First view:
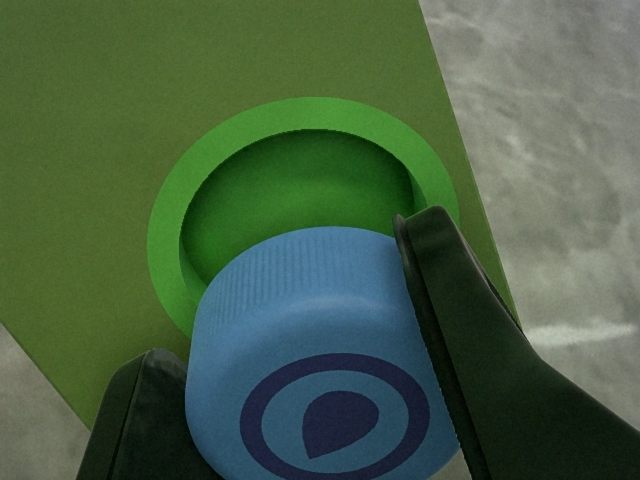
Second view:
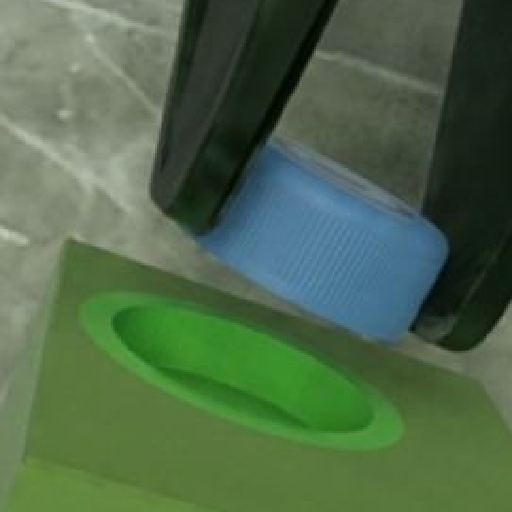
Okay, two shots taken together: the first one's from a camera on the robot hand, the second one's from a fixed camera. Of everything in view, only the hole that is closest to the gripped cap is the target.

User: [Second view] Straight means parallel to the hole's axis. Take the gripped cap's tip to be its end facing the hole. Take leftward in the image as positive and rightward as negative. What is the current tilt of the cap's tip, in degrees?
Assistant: 7°
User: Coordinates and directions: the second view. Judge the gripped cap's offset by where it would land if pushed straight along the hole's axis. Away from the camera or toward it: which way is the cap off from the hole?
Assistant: away
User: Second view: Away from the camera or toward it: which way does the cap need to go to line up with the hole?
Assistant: toward
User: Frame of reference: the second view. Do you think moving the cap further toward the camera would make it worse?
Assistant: No
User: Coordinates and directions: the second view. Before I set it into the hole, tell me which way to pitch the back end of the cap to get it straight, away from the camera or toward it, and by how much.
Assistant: Toward the camera by 3°
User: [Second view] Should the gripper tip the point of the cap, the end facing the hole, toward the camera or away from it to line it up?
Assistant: Away from it
